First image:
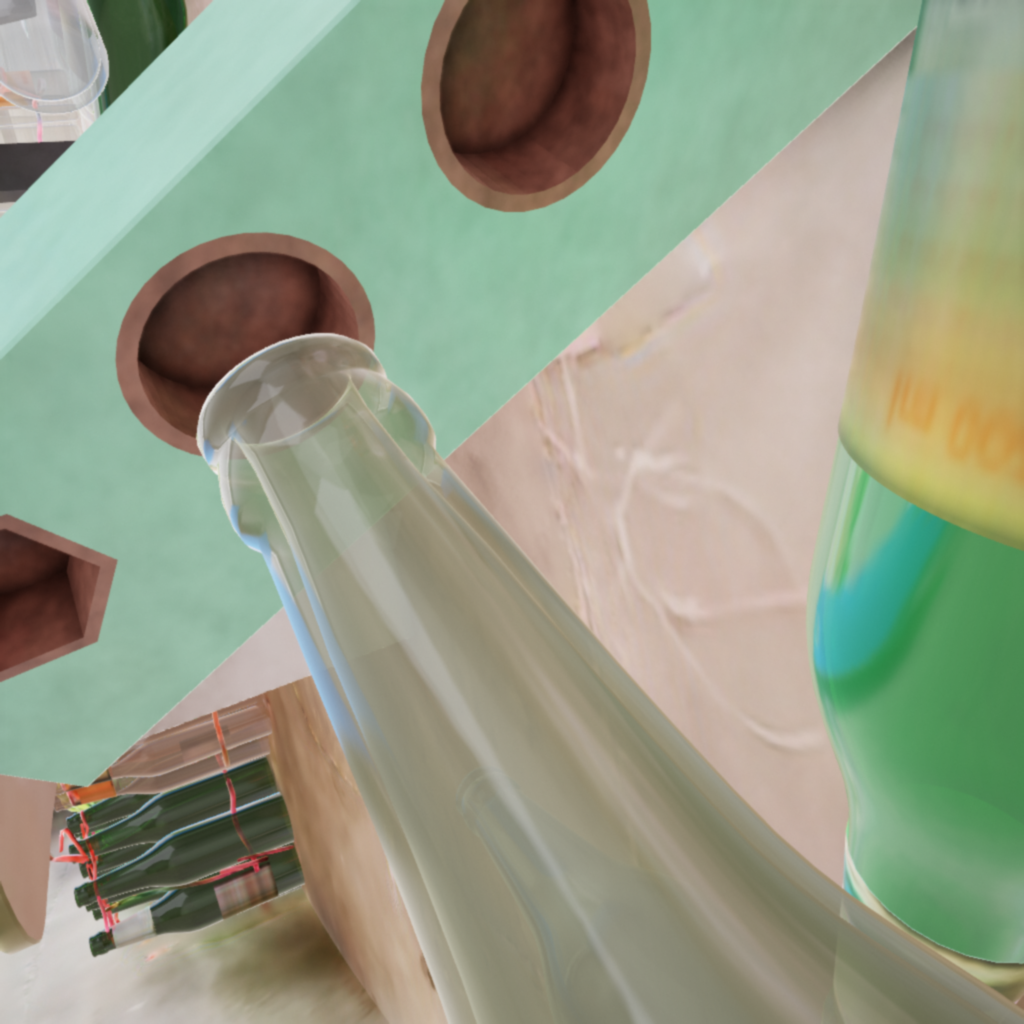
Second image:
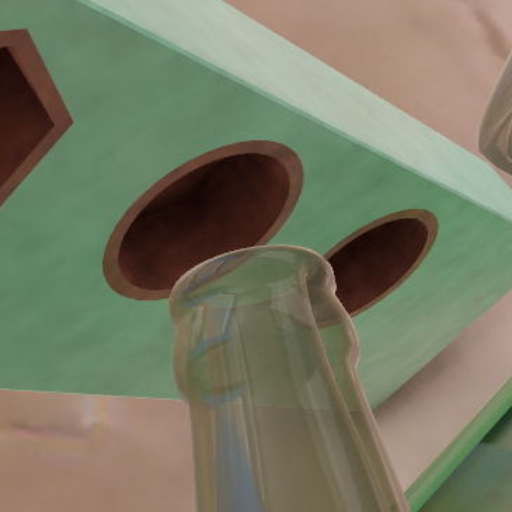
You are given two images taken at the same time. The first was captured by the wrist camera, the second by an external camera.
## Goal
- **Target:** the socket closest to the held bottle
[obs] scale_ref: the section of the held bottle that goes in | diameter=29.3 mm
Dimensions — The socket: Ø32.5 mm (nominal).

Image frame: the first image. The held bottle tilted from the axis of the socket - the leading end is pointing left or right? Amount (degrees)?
Left, 1°
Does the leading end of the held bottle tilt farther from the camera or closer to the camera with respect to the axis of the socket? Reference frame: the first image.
Closer
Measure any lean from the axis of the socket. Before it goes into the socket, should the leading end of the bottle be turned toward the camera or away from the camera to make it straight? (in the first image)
away
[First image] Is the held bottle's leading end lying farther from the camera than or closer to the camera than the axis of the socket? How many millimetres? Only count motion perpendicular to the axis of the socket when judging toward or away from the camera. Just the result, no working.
Closer, 0.7 mm
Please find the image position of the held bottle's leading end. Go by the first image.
(285, 396)
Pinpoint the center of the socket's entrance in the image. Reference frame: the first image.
(255, 356)
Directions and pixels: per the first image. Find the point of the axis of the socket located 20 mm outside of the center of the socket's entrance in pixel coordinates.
(301, 433)
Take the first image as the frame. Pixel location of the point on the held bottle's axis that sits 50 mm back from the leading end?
(477, 702)
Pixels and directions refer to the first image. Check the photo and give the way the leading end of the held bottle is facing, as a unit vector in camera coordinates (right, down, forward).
[-0.55, -0.79, 0.29]
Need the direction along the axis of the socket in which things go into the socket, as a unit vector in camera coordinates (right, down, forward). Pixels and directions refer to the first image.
[-0.50, -0.63, 0.59]
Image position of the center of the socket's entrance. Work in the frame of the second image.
(206, 224)
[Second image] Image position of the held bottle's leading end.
(248, 278)
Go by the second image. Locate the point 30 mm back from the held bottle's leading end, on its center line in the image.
(288, 459)
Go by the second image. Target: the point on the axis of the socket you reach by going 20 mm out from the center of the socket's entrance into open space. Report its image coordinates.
(267, 315)
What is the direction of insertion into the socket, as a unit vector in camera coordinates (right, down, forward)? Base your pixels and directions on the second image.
[-0.49, -0.72, 0.49]
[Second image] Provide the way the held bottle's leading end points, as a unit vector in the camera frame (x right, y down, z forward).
[-0.19, -0.88, 0.43]
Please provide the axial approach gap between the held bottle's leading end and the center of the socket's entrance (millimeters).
12.3 mm
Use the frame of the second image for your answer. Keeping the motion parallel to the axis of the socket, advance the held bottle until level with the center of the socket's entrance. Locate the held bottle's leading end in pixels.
(211, 223)
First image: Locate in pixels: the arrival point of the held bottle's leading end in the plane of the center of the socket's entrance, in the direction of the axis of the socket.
(257, 350)
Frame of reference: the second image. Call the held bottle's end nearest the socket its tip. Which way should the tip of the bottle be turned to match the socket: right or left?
Left
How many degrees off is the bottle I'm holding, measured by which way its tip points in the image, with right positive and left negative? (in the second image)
20°
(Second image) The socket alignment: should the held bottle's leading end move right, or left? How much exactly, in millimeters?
Left, 0.8 mm
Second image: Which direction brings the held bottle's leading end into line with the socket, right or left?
Left
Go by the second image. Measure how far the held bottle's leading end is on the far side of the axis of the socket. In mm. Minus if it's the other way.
+0.6
